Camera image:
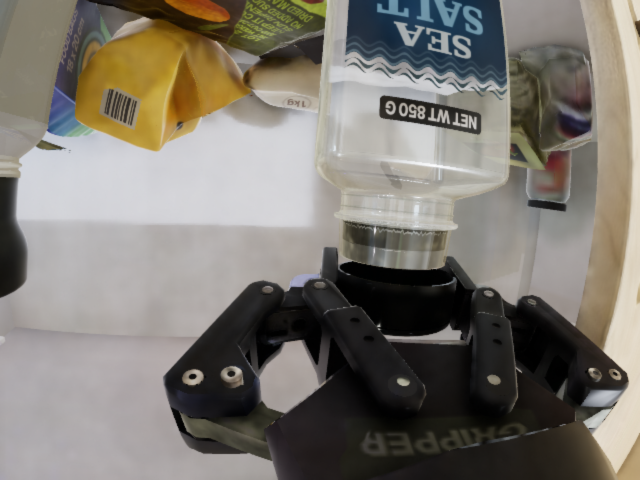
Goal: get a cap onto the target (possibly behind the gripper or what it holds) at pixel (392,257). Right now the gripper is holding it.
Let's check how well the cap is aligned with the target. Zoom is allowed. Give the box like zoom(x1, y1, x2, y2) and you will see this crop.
zoom(310, 160, 500, 350)
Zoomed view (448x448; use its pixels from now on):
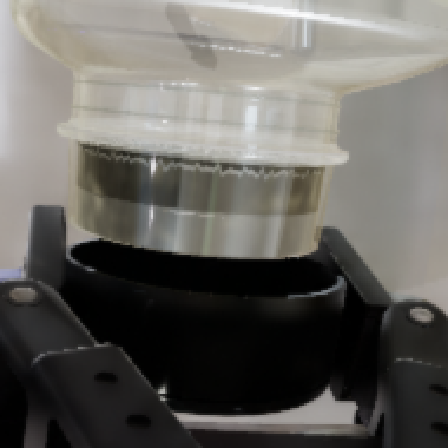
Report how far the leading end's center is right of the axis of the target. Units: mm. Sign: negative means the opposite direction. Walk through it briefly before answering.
Leading end at (204, 262), target at (193, 230)
Gap along the axis ≈ 5.2 mm
Pushed straight on, it lands at (207, 235)
Its miss has a component of 14.6 px right
Scale that way ≈ 5.21 px/mm
Offset = 14.6 / 5.21 = 2.8 mm
Answer: 2.8
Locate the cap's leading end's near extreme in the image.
(202, 295)
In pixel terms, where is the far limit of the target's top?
(196, 212)
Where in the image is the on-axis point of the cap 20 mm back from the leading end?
(192, 362)
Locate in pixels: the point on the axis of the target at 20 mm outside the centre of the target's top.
(181, 329)
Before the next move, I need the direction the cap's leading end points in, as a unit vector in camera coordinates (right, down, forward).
[0.07, -0.99, -0.12]
